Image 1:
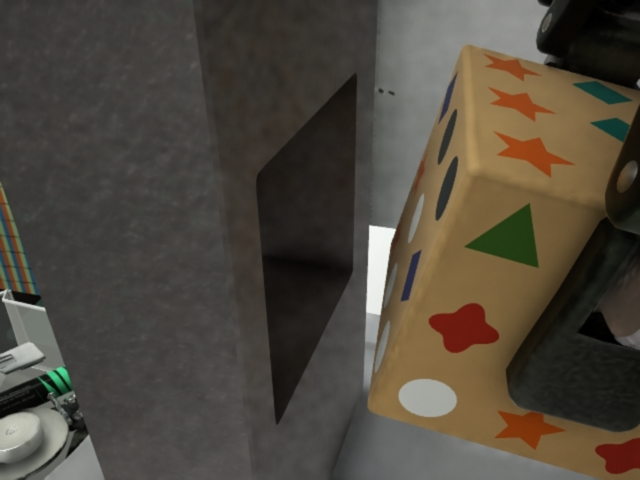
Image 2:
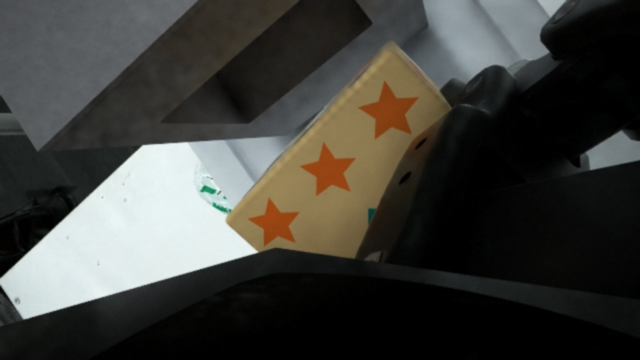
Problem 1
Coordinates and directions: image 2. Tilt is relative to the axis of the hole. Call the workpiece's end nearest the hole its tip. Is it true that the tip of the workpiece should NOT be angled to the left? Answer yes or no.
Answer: yes

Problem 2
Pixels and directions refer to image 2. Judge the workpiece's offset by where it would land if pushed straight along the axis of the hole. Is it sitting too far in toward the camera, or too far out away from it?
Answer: Too far in toward the camera

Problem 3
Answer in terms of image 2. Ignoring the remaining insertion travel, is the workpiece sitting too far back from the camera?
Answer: No.

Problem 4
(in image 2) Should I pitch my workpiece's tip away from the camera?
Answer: Yes.

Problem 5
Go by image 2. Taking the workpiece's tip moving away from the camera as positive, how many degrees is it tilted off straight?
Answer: -11.3°

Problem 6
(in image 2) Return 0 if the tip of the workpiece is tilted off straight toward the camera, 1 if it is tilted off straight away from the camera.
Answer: 0
